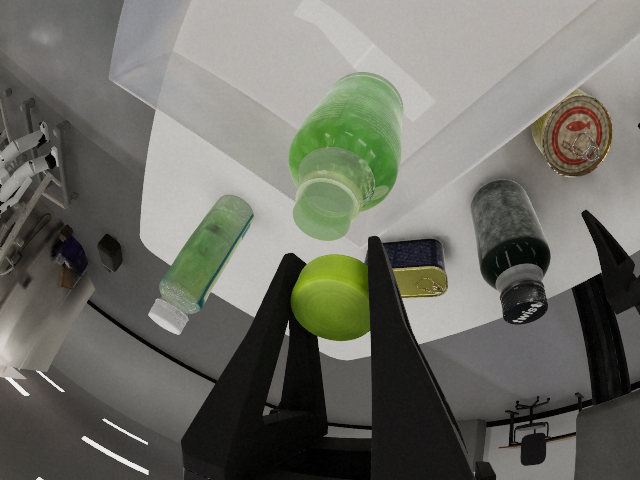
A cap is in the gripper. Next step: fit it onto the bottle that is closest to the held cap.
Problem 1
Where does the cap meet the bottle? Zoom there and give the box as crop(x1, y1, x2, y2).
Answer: crop(250, 150, 480, 380)
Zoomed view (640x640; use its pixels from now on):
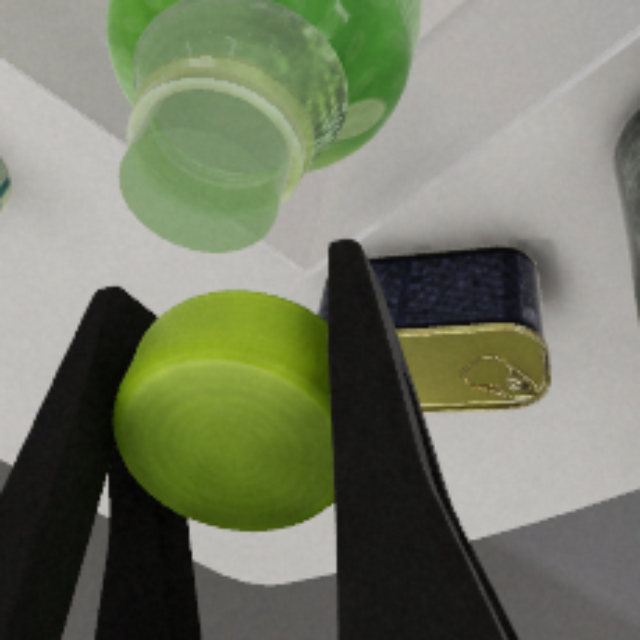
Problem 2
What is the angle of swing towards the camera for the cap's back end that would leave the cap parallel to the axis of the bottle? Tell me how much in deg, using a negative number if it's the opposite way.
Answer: -18
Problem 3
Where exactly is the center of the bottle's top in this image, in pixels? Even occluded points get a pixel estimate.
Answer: (196, 195)
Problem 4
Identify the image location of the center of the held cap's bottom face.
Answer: (248, 391)
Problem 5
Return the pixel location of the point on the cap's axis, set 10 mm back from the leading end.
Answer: (232, 442)
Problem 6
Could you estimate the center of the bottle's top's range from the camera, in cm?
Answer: 11.9 cm
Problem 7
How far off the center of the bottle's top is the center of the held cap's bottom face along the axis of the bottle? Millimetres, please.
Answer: 31.4 mm
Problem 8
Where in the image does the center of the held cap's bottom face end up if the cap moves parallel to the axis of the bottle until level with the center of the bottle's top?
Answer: (292, 222)
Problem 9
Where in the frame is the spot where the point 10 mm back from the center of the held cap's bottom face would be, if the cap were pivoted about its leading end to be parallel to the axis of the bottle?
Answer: (229, 458)
